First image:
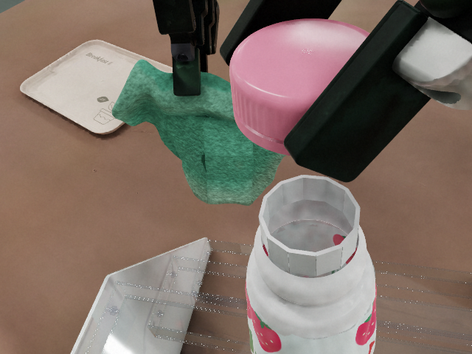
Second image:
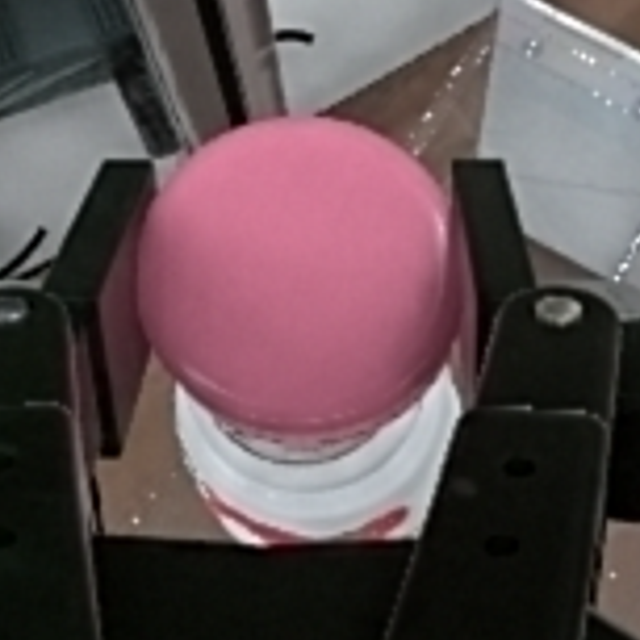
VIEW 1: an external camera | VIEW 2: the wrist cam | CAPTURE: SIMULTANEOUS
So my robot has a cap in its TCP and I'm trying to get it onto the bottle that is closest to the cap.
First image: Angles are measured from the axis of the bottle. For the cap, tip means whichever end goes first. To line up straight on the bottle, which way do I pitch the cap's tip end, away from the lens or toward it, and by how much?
Away from the lens, 2°

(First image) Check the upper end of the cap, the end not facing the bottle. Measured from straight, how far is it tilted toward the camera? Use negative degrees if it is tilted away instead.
-2°
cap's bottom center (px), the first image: (305, 105)
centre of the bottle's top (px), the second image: (293, 349)
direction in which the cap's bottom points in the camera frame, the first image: [0.09, 0.68, 0.73]

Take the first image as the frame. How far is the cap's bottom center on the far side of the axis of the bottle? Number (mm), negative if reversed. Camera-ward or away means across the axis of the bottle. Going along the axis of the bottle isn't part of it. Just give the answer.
5.1

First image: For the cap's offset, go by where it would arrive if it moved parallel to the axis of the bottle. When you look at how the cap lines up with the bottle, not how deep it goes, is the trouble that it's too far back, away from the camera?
Yes
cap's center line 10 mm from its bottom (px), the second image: (301, 278)

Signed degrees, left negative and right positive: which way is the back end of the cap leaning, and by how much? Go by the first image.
+2°
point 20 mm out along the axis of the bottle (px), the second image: (283, 321)
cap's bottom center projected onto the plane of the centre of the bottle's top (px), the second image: (324, 359)
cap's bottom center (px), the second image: (306, 294)
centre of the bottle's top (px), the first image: (308, 212)
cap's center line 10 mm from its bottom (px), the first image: (306, 74)
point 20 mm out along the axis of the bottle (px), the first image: (308, 173)
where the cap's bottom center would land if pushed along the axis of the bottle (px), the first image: (306, 200)
